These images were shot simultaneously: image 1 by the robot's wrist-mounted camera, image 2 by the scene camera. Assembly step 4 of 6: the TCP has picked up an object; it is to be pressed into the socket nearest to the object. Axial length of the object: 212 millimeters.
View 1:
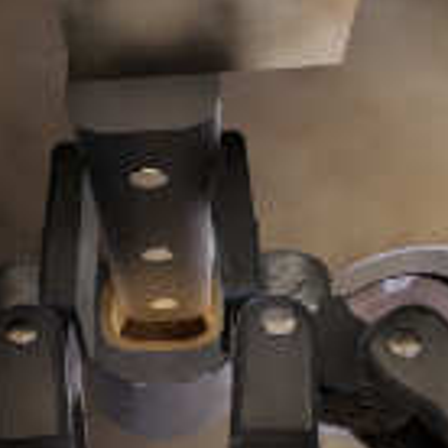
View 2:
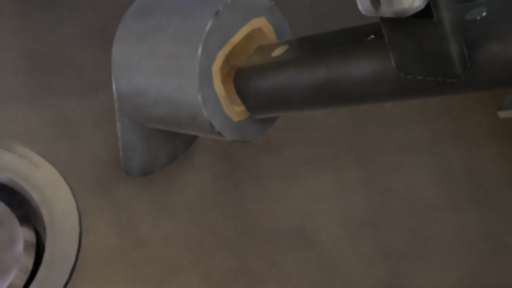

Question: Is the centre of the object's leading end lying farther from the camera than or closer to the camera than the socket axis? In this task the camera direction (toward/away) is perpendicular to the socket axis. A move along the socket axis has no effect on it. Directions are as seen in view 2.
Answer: farther
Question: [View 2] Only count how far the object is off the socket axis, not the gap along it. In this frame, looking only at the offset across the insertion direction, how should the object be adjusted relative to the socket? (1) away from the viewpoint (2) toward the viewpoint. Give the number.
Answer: 2
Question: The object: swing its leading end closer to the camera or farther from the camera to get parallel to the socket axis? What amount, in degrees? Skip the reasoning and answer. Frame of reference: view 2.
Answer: closer, 9°
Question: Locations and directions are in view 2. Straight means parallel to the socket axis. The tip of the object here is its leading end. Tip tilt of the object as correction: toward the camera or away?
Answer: As correction, the tip should be tilted 9° toward the camera.
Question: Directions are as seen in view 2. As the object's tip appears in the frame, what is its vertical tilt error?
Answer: Tip tilted down
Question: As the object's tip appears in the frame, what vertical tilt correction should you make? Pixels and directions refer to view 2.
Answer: Tip tilted up
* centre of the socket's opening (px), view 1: [161, 308]
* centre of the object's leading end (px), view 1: [165, 288]
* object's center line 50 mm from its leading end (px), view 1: [156, 227]
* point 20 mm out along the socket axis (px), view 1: [158, 272]
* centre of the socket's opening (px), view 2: [249, 68]
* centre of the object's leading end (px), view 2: [260, 80]
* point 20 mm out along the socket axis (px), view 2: [292, 73]
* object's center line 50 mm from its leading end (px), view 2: [364, 63]
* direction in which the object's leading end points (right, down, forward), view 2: [-0.66, 0.06, 0.75]
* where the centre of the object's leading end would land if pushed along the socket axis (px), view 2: [250, 79]
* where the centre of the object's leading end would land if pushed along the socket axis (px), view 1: [165, 296]
